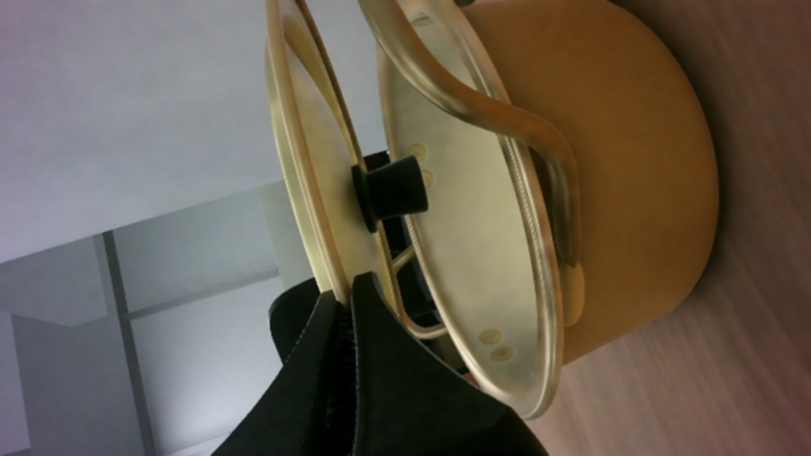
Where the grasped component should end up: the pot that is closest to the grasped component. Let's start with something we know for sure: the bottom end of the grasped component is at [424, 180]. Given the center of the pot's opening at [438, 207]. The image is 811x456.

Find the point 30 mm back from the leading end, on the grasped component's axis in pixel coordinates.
[351, 201]

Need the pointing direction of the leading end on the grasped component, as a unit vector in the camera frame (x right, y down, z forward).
[0.96, -0.27, -0.03]

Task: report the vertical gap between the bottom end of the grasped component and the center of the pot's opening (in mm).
2.8 mm

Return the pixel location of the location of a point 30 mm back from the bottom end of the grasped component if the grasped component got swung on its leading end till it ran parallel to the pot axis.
[350, 201]

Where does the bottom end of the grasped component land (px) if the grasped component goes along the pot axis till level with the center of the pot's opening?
[431, 178]

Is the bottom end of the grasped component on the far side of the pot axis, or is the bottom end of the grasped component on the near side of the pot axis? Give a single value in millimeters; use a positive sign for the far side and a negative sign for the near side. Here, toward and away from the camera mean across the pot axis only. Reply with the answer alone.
-1.2

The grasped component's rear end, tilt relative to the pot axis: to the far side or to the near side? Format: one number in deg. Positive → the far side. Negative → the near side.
11

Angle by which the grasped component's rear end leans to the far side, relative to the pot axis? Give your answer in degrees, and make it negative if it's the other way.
11
